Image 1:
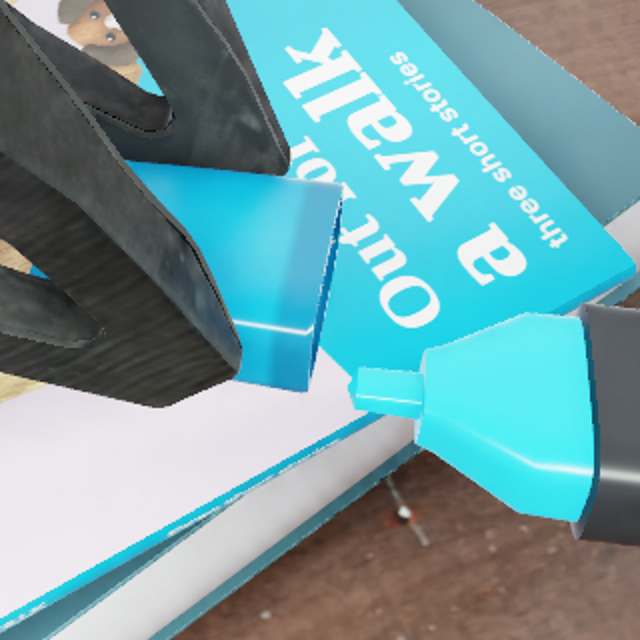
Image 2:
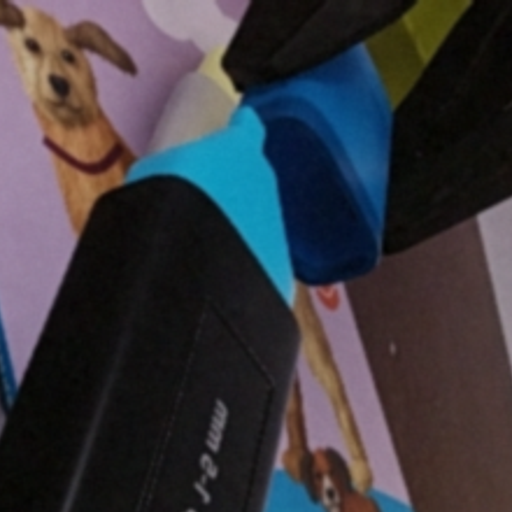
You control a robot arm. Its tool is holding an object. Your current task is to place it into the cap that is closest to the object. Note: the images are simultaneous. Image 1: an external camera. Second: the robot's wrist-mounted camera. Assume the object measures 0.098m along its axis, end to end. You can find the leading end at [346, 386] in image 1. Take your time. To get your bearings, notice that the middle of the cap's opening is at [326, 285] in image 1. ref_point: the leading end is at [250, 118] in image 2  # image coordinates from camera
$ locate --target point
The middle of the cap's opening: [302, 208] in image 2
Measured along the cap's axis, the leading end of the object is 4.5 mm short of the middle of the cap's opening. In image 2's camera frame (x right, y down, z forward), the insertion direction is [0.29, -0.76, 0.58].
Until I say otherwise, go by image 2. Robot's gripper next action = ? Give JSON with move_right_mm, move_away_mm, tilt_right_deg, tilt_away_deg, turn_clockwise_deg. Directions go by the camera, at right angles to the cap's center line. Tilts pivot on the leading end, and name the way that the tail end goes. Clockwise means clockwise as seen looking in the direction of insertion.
{"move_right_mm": 8.9, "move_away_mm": 14.2, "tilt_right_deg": 0, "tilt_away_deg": -6, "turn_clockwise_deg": 0}
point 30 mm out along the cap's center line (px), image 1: [580, 322]
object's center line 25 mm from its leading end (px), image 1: [574, 415]
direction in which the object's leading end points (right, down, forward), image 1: [-0.99, -0.13, -0.07]
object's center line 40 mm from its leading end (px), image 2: [165, 395]
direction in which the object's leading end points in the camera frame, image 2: [0.29, -0.81, 0.51]
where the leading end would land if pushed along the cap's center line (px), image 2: [257, 96]
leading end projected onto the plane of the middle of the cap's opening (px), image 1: [305, 380]
